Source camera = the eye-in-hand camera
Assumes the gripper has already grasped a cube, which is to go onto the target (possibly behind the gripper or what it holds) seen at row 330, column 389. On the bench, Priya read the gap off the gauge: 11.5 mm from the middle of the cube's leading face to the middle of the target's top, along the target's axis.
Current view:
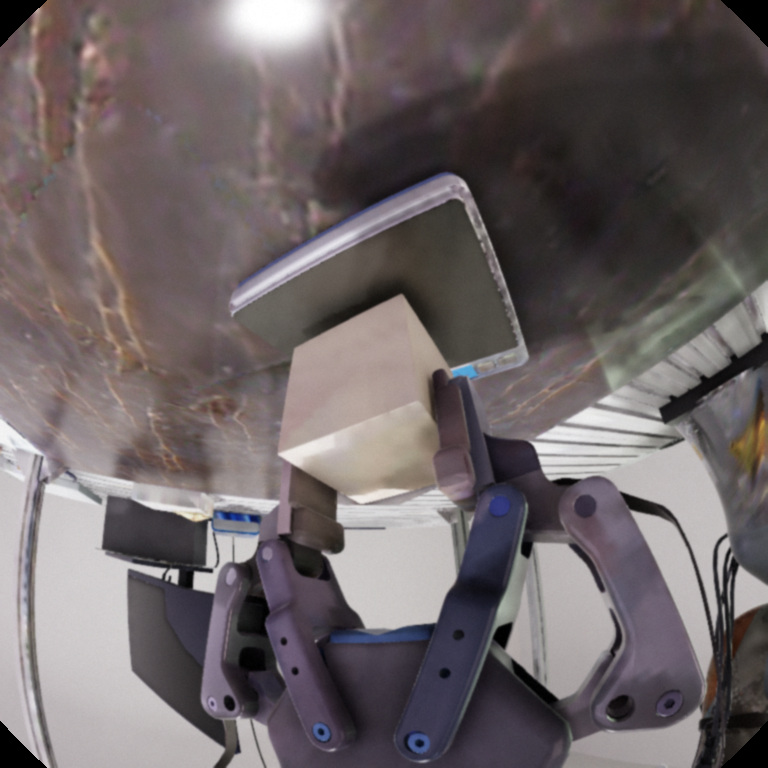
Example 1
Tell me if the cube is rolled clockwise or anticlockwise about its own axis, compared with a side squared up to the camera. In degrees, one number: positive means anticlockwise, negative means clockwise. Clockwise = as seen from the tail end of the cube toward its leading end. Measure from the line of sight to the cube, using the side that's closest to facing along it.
28
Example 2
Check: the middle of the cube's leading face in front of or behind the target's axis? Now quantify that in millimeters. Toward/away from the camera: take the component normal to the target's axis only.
5.5 mm behind
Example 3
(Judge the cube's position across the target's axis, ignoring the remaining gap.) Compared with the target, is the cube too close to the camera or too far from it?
Too far
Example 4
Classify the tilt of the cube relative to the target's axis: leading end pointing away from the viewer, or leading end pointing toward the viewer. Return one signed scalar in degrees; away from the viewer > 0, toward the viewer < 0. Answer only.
12
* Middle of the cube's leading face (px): (377, 360)
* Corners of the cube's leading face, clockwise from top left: (293, 347), (402, 292), (452, 372), (359, 410)
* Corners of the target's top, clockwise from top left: (226, 315), (462, 194), (521, 347), (351, 401)
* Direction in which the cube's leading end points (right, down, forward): [-0.05, -0.75, 0.66]
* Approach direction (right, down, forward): [-0.06, -0.87, 0.49]
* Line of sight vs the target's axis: 52°
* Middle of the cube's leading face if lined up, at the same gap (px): (391, 351)
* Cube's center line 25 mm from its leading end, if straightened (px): (380, 414)
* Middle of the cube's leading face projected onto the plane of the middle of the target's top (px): (375, 338)
